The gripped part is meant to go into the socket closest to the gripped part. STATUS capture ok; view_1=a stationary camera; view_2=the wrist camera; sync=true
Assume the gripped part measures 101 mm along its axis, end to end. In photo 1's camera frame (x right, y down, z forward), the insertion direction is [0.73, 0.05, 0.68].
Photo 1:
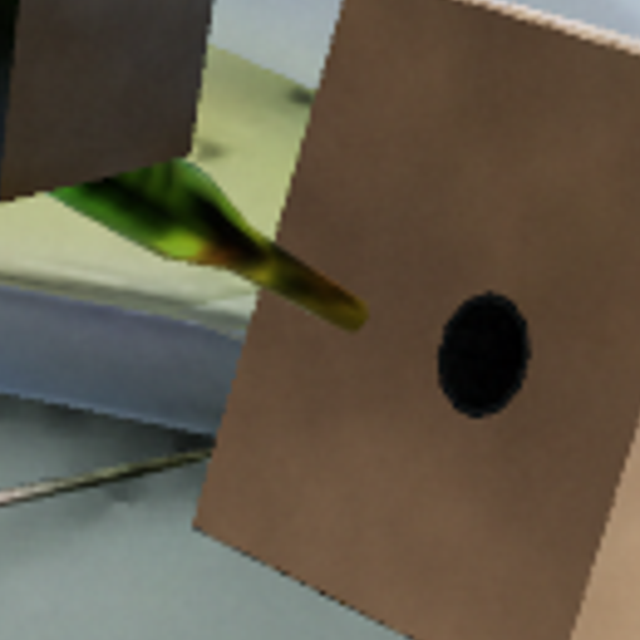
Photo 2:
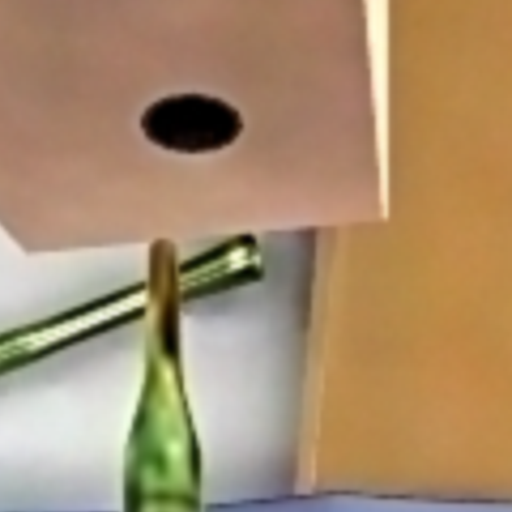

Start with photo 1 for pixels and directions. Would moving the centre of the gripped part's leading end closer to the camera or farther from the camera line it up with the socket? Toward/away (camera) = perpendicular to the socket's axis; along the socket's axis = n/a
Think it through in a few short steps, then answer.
Photo 1: leading end at [353, 315], socket at [483, 355]
Photo 2: leading end at [163, 249], socket at [191, 125]
Let g be the gap along the axis, d the offset away from photo 1's camera, and s the offset downward in photo 1
s ≈ -1.4 mm
In photo 1 it looks 11.6 mm out along the axis: 0.69 g + 0.72 d = 11.6
In photo 2 it looks -2.8 mm across the axis (right is positive): -0.92 d + 0.39 s = -2.8
Solving: g = 14.3 mm, d = 2.4 mm
=> Closer
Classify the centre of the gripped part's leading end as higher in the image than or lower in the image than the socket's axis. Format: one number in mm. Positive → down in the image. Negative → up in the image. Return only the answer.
-1.4
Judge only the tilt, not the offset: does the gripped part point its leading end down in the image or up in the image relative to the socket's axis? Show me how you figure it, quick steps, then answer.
Leading end at [353, 315]
20 mm back along its center line: [214, 234]
If it were straight, that would be at [180, 284]
The difference has a component of 54.9 px up in the image
At about 12.32 px/mm, that's 54.9 / 12.32 = 4.5 mm
Its back end leans asin(4.5 / 20) = 13° that way, so its leading end points down in the image
=> Down
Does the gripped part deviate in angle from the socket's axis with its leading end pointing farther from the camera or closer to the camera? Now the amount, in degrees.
Farther, 7°
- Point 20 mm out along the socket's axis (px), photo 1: [321, 326]
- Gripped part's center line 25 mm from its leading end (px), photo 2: [162, 456]
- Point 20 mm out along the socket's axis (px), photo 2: [188, 303]
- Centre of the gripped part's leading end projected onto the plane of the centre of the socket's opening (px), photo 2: [166, 122]
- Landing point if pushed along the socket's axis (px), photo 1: [466, 336]
